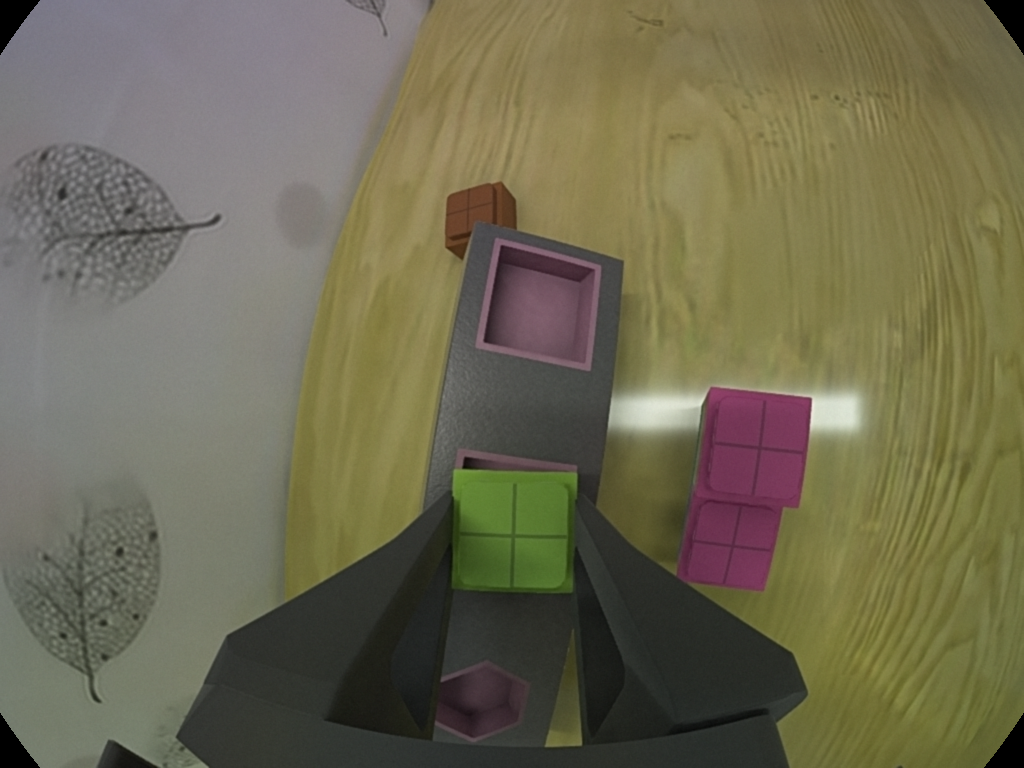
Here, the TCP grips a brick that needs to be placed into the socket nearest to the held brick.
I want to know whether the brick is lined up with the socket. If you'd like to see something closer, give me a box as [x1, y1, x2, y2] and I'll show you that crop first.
[390, 360, 630, 600]
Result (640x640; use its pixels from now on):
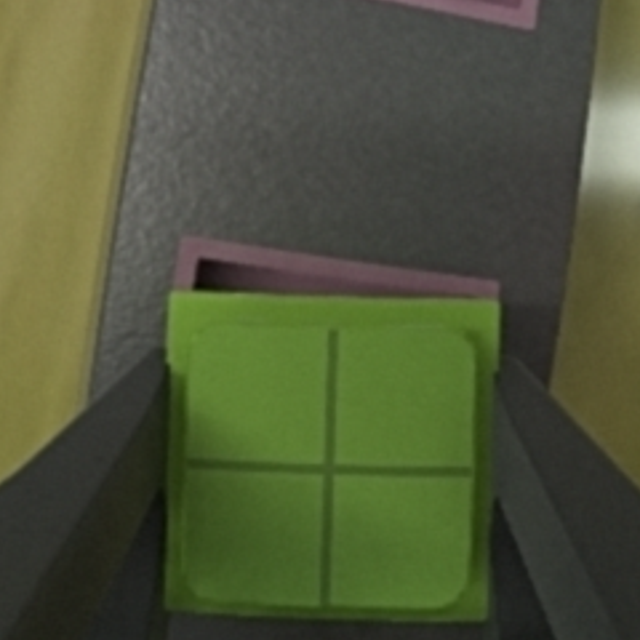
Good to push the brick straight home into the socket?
Not yet. Swing the brick's rear end 14.1° right and 5.0° down in the image, pivoting on its leading end. Twist it 6.7° clockwise, as seen from its rear end. Then slide it straight in.
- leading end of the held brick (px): [331, 436]
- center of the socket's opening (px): [321, 423]
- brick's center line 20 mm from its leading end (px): [329, 462]
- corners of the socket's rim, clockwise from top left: [197, 256], [481, 297], [436, 570], [153, 547]
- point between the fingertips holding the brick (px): [332, 399]
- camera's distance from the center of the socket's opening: 13.4 cm
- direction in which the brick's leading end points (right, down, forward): [0.02, 0.20, 0.98]
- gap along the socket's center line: 6.9 mm
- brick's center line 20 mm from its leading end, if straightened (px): [380, 479]
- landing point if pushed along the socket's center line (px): [318, 424]
